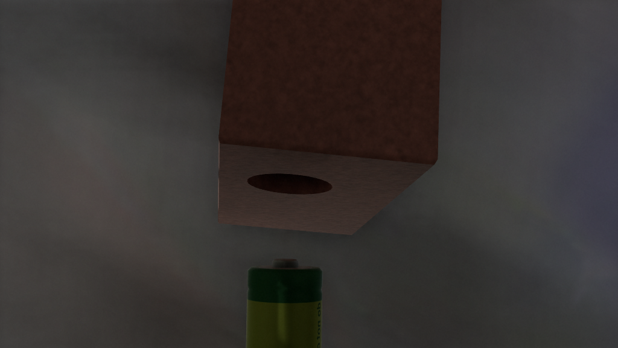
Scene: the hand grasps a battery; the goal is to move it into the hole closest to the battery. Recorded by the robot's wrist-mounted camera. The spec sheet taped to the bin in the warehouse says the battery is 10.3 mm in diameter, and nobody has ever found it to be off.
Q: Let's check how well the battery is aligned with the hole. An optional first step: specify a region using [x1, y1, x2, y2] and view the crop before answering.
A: [190, 118, 420, 348]
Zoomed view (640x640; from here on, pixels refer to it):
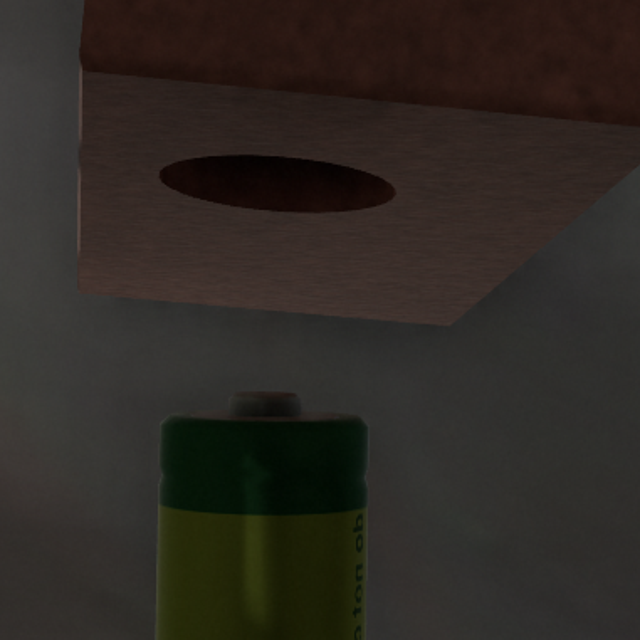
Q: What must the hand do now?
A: Tilt the battery's back end 3° left and 11° towards the camera, pivoting on its leading end. Move the battery 0.0048 m towards the camera. Then push it straight in.
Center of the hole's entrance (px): (277, 185)
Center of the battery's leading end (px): (265, 393)
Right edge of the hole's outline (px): (395, 194)
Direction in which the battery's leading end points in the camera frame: [0.02, -1.00, 0.06]
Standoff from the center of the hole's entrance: 0.0094 m
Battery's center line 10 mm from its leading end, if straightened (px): (249, 600)
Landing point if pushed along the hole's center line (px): (279, 207)
